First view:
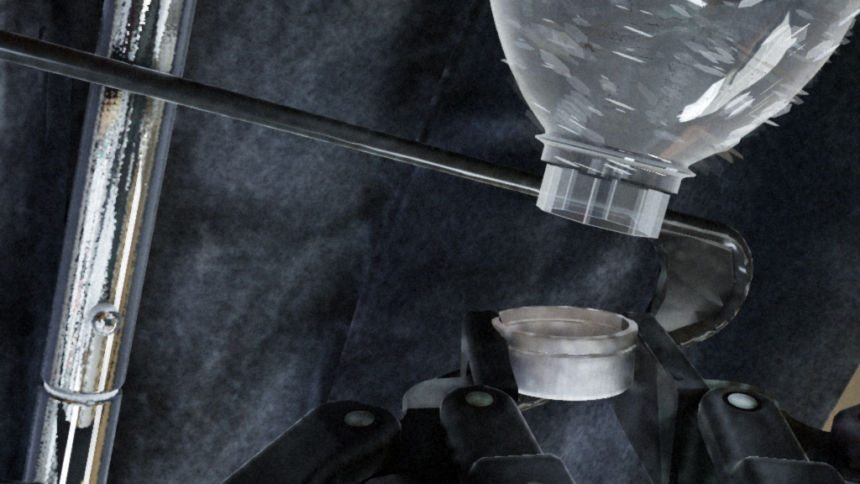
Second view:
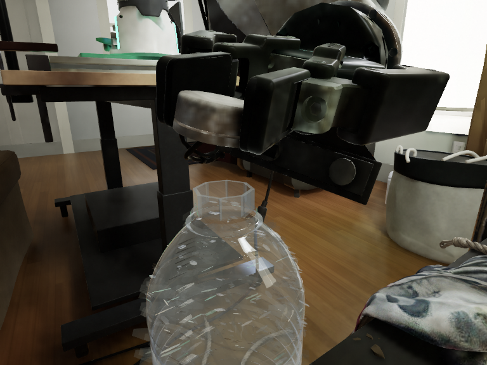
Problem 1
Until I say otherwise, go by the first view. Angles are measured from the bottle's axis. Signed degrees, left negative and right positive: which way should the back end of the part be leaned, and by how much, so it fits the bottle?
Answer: -13°
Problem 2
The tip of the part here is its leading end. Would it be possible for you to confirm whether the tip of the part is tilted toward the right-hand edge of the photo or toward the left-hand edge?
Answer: It is tilted toward the left-hand edge.
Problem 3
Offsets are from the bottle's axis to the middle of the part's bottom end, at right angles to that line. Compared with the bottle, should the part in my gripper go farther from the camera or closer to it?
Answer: It should go closer to the camera.
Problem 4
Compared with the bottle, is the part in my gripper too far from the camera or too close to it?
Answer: It's too far from the camera.
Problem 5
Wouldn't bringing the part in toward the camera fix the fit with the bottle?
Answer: Yes
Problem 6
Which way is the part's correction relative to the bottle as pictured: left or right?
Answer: Right
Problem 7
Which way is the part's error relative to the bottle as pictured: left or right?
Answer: Left
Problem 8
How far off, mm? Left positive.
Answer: 0.9 mm
